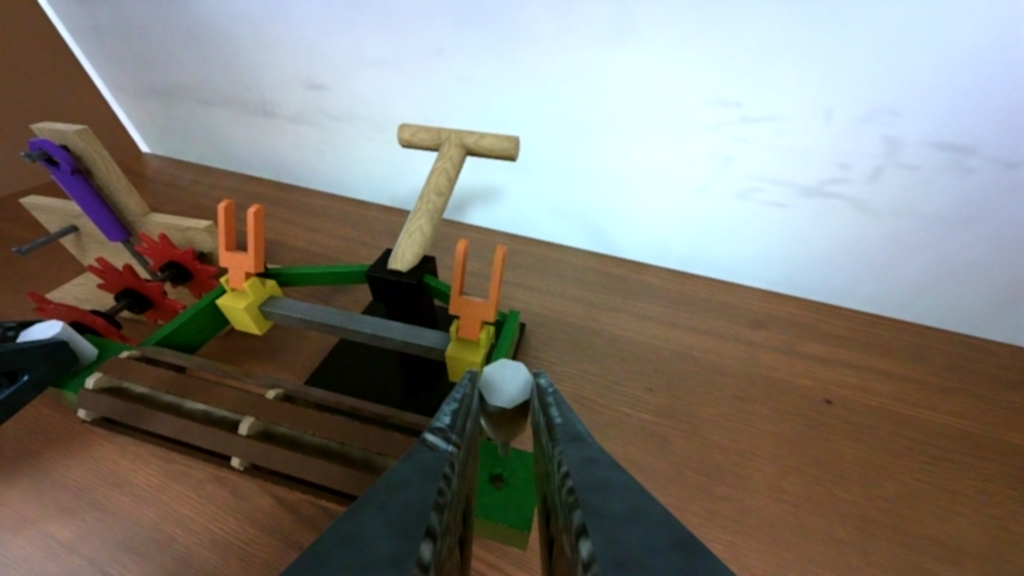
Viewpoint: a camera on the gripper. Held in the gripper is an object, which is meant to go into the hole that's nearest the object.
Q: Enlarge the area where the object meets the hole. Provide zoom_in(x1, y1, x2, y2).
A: zoom_in(450, 420, 570, 540)
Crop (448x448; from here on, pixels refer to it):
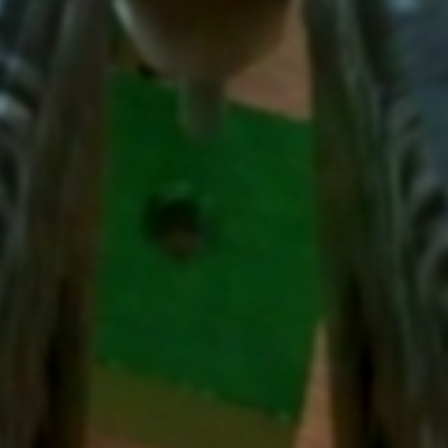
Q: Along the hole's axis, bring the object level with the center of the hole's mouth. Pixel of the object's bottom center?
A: (201,185)
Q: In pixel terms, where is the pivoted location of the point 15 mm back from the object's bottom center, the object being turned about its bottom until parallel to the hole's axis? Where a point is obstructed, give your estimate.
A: (205,65)
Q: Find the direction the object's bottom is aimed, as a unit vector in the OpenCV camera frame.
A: [-0.02, 0.71, 0.70]
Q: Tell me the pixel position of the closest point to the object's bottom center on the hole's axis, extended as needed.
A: (180,173)
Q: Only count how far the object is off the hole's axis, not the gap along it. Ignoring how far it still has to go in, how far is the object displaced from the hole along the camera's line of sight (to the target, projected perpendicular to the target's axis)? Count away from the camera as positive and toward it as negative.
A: +3.8 mm
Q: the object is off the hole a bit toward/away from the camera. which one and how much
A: away, 3.8 mm
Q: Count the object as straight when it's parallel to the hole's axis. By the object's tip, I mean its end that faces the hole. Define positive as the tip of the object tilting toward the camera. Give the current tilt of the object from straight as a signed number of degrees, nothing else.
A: -3
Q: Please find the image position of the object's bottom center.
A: (202,134)
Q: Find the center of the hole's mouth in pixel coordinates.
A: (180,223)
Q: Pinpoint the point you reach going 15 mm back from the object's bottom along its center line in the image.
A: (204,75)
